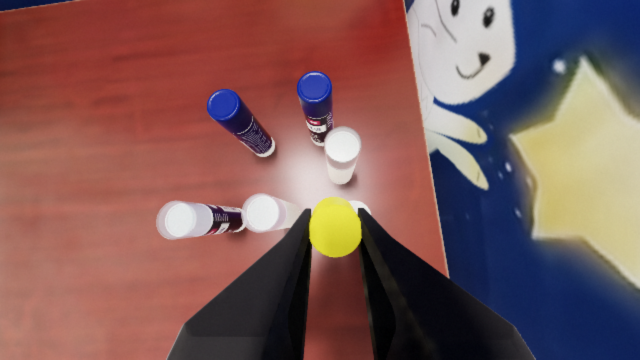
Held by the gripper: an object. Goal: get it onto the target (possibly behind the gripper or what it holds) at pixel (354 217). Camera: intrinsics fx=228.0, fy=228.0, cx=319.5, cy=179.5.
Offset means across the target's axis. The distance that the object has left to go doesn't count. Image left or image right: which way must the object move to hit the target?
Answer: Image right

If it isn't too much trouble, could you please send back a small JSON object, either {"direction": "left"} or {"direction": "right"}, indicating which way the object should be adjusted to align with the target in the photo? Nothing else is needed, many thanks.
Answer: {"direction": "right"}

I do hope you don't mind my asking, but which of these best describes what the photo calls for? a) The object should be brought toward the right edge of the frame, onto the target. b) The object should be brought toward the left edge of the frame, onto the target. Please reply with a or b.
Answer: a

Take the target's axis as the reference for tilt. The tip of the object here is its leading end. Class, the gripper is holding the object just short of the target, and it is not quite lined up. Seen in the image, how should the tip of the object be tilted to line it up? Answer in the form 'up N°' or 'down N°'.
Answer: down 14°

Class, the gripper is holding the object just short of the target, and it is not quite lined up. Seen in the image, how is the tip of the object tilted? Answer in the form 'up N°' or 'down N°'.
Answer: up 14°
